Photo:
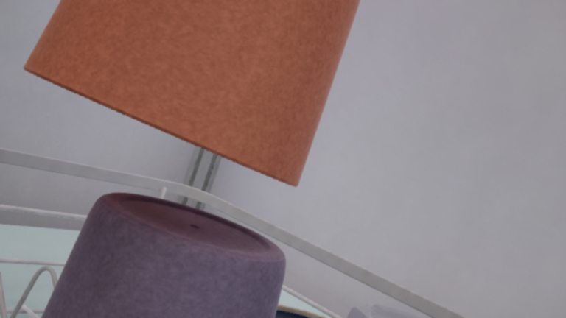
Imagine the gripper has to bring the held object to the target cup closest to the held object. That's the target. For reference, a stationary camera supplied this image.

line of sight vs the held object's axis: 89°
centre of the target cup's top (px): [195, 223]
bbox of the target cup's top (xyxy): [100, 190, 286, 259]
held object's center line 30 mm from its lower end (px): [204, 39]
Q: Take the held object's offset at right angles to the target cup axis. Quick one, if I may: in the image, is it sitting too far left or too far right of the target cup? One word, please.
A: left
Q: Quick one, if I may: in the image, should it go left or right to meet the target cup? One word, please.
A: right
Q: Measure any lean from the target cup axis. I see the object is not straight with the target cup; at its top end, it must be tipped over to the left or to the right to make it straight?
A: It must be tipped to the left.
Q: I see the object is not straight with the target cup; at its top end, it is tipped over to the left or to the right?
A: It is tipped to the right.
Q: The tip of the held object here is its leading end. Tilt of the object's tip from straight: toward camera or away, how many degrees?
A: Toward, 3°
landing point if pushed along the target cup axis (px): [140, 204]
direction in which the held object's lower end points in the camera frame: [-0.40, 0.92, -0.02]
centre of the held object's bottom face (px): [165, 130]
